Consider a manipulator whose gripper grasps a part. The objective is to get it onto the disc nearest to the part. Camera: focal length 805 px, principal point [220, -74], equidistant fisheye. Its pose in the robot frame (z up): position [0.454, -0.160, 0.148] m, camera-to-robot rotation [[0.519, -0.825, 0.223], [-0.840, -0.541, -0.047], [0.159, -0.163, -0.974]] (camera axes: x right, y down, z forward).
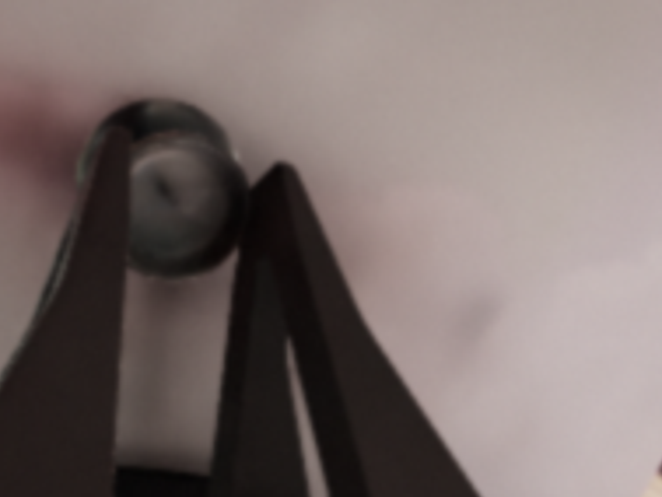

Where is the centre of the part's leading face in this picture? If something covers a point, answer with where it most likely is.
[174, 205]

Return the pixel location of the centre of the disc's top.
[160, 181]

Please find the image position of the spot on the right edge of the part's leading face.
[247, 202]

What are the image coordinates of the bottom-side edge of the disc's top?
[160, 259]

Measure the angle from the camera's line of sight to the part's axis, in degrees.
18

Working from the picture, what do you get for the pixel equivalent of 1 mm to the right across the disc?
5.6

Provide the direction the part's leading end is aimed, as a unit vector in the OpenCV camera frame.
[-0.25, 0.09, 0.96]

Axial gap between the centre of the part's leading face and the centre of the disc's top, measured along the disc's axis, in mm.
Unclear when looking along the axis: about 0 to 14 mm. A side view would settle it.

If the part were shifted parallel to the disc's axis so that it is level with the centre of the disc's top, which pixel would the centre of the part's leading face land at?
[172, 201]

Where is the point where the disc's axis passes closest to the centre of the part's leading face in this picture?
[161, 184]

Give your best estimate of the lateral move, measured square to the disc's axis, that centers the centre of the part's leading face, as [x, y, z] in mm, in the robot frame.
[2.2, 3.9, 0.0]

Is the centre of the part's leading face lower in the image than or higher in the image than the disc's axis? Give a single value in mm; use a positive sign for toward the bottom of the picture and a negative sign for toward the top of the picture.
+4

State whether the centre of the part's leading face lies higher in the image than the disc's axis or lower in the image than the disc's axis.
Lower

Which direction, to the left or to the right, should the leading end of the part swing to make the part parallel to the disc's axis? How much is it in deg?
Can't tell exactly from this view: somewhere between 21° left and 11° right. A closer look or another angle would help.

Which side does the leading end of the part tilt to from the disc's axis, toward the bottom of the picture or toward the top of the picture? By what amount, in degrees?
Unclear from this view: probably between 21° up and 11° down. A closer look or another angle would help.

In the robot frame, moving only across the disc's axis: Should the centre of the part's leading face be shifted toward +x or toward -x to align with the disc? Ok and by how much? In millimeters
2 mm +x

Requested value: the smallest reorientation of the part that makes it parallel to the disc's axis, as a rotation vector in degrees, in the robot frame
[-7, 1, 0]
